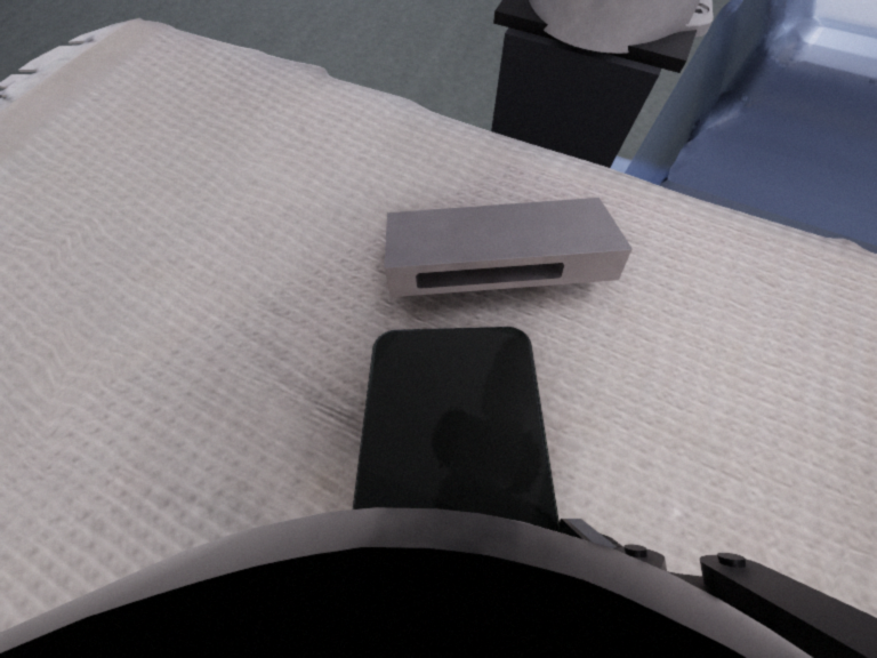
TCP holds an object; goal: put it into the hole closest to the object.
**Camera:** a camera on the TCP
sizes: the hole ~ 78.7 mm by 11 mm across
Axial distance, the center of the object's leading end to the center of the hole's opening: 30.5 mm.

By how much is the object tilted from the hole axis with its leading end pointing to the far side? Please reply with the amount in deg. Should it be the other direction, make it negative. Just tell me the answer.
-6
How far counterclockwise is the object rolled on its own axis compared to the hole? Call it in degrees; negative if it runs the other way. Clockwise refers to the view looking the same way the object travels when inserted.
+1
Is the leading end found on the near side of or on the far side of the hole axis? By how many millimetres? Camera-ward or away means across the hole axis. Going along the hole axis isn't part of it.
Far side, 3 mm
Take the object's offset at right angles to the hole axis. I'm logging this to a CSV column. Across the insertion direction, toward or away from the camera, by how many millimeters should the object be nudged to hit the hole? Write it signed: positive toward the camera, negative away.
3
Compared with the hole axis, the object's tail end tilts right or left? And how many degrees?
Left, 5 deg
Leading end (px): [451, 330]
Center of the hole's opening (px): [489, 275]
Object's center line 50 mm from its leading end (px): [452, 430]
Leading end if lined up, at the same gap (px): [499, 317]
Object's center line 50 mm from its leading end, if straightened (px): [461, 423]
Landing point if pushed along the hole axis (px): [446, 288]
